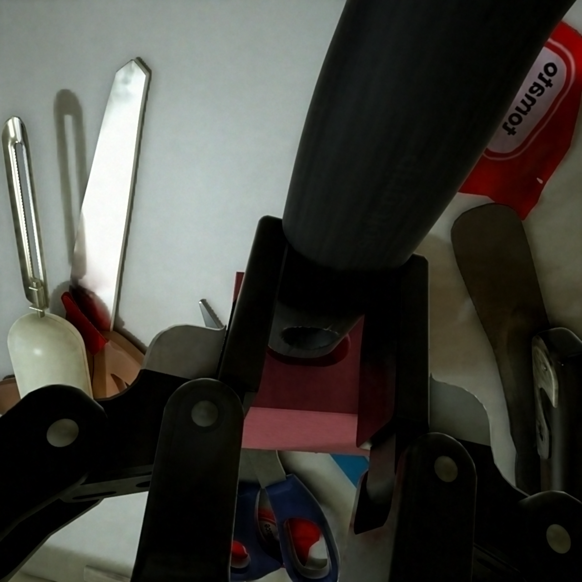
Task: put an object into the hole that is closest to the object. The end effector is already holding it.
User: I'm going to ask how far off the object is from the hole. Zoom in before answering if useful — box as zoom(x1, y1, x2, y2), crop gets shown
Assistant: zoom(130, 100, 470, 440)
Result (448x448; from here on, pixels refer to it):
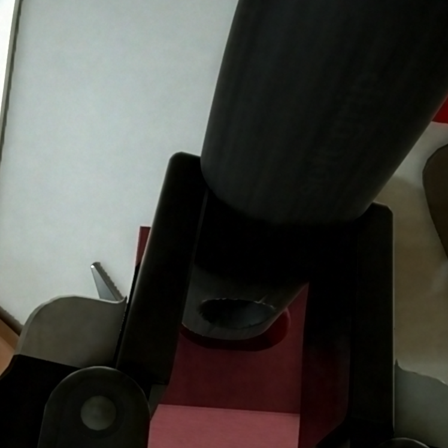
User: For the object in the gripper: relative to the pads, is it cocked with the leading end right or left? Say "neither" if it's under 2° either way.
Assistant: neither
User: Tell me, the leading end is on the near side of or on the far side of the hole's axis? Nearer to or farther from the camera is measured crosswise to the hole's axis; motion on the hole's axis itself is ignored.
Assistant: Near side
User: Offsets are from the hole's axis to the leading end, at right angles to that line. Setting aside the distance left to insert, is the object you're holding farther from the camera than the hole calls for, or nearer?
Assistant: Nearer
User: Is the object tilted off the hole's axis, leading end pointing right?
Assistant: No
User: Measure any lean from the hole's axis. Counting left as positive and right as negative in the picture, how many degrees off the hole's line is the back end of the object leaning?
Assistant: -5.5°
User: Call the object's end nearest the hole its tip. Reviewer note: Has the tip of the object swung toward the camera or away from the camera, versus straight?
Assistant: The tip has swung 3.6° toward the camera.
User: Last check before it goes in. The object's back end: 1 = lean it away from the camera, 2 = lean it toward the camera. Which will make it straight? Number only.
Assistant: 2
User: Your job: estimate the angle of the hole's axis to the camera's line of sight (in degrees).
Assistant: 26.2°
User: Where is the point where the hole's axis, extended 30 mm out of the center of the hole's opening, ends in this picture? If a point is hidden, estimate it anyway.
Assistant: (251, 244)
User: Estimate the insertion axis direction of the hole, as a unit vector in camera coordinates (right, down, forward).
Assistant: [-0.09, 0.52, 0.85]
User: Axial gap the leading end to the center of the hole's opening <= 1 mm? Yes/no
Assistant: Yes
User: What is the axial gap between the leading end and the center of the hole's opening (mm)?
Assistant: 0.5 mm
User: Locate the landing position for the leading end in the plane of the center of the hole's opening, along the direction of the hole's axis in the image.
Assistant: (221, 320)
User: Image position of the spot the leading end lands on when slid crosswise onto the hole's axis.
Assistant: (232, 315)
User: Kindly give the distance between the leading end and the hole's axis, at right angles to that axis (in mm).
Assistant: 2.7 mm
